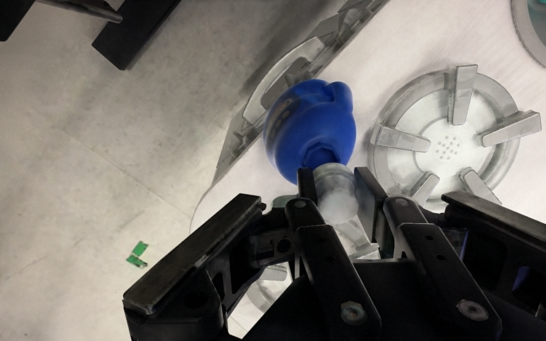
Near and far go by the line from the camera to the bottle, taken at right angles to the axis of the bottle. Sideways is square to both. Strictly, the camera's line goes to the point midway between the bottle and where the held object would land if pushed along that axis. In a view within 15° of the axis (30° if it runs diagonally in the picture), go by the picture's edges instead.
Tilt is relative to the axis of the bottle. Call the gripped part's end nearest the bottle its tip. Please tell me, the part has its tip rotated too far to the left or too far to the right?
Too far to the right.
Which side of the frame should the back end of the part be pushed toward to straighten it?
Right
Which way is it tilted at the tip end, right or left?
right
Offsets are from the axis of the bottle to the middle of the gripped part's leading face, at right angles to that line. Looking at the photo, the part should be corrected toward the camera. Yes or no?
Yes
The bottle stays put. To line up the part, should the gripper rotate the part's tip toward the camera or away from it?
Rotate the tip 5° away from the camera.
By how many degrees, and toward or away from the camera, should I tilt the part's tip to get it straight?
5 degrees, away from the camera.
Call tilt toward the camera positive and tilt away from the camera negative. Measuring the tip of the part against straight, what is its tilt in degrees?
+5°
